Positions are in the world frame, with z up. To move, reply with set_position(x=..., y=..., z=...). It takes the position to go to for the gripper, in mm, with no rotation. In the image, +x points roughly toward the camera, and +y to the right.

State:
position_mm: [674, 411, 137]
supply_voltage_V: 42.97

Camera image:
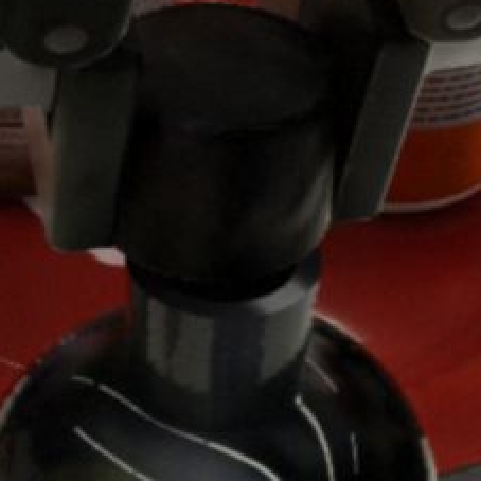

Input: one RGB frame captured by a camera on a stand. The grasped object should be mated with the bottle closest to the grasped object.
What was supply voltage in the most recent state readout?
42.97 V
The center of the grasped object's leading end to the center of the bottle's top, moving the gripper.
set_position(x=680, y=413, z=135)
